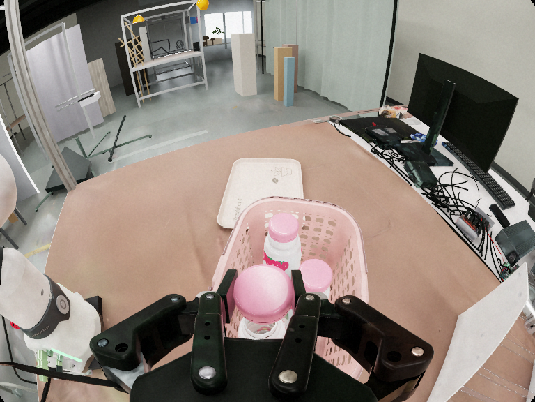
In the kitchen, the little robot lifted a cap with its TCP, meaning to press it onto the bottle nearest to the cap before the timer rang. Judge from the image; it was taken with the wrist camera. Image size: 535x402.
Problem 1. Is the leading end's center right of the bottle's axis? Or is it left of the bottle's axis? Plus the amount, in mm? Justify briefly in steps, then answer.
Leading end at [264, 297], bottle at [260, 319]
Gap along the axis ≈ 72.4 mm
Pushed straight on, it lands at [266, 325]
Its miss has a component of 5.6 px right
Scale that way ≈ 1.02 px/mm
Offset = 5.6 / 1.02 = 5.5 mm
So: Right, 5.5 mm

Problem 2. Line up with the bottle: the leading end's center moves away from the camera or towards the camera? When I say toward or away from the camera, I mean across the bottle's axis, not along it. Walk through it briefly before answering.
Leading end at [264, 297], bottle at [260, 319]
Gap along the axis ≈ 72.4 mm
Pushed straight on, it lands at [266, 325]
Its miss has a component of 6.5 px towards the camera
Scale that way ≈ 0.94 px/mm
Offset = 6.5 / 0.94 = 6.9 mm
So: Away

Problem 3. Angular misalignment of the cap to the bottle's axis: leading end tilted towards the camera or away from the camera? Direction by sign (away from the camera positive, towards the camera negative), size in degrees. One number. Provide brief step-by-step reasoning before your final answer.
Leading end at [264, 297]
10 mm back along its center line: [263, 292]
If it were straight, that would be at [263, 292]
The difference has a component of 0.2 px away from the camera
At about 1.34 px/mm, that's 0.2 / 1.34 = 0.1 mm
Its top leans asin(0.1 / 10) = 1° that way, so its leading end points towards the camera
So: -1

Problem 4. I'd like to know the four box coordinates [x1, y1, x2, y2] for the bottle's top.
[243, 304, 277, 335]

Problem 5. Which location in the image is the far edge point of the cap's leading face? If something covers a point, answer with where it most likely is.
[260, 273]

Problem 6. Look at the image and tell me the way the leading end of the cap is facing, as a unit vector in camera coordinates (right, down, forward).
[0.04, 0.74, 0.68]
